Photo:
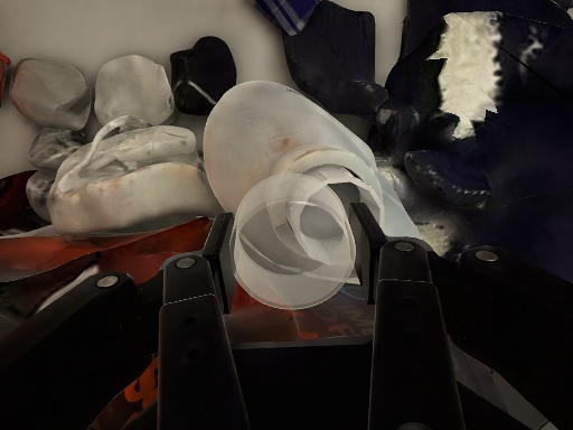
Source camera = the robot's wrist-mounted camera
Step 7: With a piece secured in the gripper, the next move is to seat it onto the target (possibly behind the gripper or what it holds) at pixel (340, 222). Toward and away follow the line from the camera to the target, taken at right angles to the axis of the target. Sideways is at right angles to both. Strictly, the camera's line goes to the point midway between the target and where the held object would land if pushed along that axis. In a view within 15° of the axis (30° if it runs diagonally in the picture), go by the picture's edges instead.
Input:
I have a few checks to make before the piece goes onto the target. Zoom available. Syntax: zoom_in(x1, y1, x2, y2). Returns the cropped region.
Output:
zoom_in(140, 10, 480, 350)
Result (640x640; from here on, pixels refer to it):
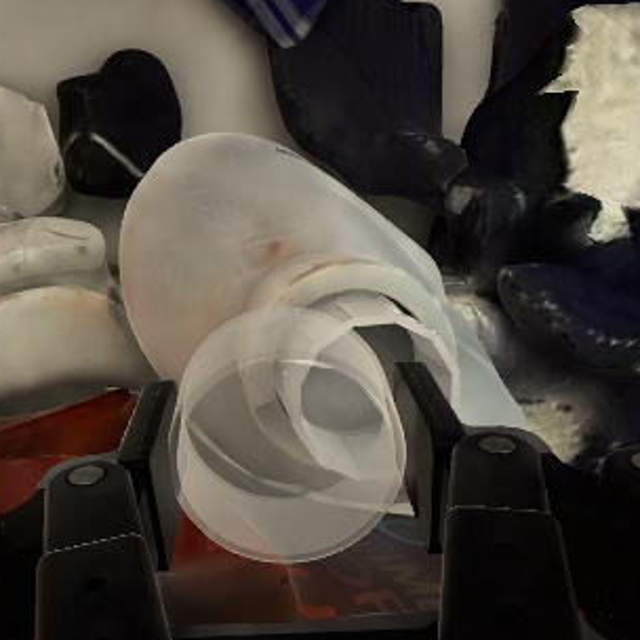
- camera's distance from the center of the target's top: 15.5 cm
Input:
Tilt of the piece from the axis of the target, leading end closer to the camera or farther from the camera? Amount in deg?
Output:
2° closer
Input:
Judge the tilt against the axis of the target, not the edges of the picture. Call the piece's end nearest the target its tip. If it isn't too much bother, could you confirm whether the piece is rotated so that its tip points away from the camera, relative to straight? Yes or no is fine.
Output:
No
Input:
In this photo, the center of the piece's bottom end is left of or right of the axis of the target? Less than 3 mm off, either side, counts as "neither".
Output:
left
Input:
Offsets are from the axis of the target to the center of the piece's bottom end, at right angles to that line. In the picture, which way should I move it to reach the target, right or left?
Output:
right
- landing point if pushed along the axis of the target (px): (281, 401)
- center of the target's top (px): (377, 400)
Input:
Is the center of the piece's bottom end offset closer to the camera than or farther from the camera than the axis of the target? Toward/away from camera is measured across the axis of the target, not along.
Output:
closer
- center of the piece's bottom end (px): (284, 409)
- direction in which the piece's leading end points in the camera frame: [-0.02, -0.37, 0.93]
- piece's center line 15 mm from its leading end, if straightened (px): (293, 433)
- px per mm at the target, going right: 4.4
